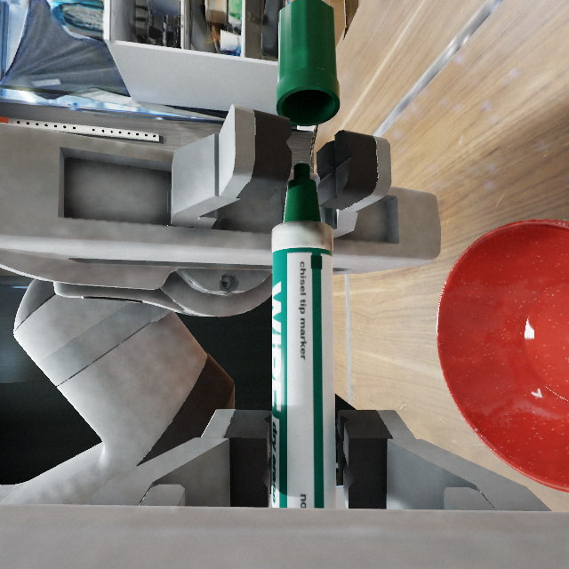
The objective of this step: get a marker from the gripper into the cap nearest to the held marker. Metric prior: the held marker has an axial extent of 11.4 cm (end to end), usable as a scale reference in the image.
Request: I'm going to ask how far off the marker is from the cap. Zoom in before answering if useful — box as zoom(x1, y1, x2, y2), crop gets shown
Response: zoom(190, 0, 460, 270)
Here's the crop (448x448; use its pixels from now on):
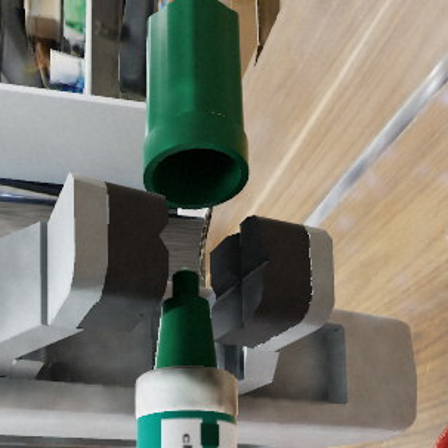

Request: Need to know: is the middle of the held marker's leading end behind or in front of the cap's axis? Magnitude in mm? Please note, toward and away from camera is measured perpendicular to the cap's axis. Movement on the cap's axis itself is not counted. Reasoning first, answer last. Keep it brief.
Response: Leading end at (185, 265), cap at (195, 179)
Gap along the axis ≈ 13.4 mm
Pushed straight in, it lands at (183, 191)
Its miss has a component of 11.7 px away from the viewer
Scale that way ≈ 3.65 px/mm
Offset = 11.7 / 3.65 = 3.2 mm
=> behind, 3.2 mm
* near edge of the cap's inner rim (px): (195, 148)
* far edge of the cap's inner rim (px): (195, 205)
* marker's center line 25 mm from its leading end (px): (186, 408)
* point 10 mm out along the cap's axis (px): (197, 235)
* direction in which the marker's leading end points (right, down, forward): [0.00, -0.99, 0.10]
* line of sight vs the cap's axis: 56°
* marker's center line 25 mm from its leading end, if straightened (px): (188, 409)
